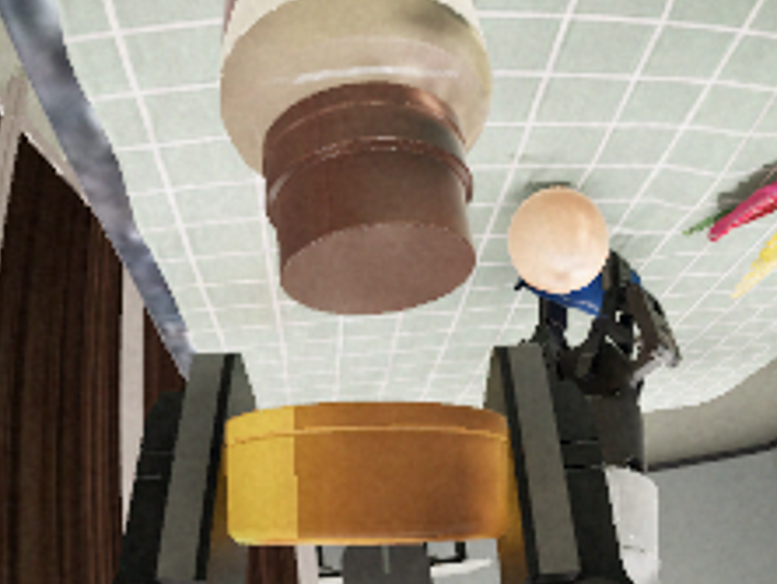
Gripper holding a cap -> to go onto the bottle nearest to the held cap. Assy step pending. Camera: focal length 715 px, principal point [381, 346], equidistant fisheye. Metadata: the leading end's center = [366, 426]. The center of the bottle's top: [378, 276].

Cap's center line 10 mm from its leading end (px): [368, 496]
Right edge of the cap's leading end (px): [504, 422]
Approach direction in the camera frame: [-0.12, -0.92, 0.36]
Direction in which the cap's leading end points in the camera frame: [-0.02, -0.96, 0.26]
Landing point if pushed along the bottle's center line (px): [346, 246]

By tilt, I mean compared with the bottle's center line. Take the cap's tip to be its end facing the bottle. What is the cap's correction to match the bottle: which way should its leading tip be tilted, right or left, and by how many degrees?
Left, 5.7 degrees

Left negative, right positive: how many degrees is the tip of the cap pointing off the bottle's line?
5.7°

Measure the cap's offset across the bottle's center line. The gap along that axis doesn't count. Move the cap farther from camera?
Yes

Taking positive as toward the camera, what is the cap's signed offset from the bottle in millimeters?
+11.8 mm

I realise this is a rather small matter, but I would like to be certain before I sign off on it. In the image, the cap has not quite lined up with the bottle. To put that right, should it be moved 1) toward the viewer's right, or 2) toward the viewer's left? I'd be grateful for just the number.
1

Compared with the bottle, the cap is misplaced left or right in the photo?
Left

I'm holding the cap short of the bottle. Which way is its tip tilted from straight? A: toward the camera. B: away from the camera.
A

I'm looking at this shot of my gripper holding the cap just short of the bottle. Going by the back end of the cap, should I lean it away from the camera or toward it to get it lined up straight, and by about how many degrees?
Toward the camera, 6.0°
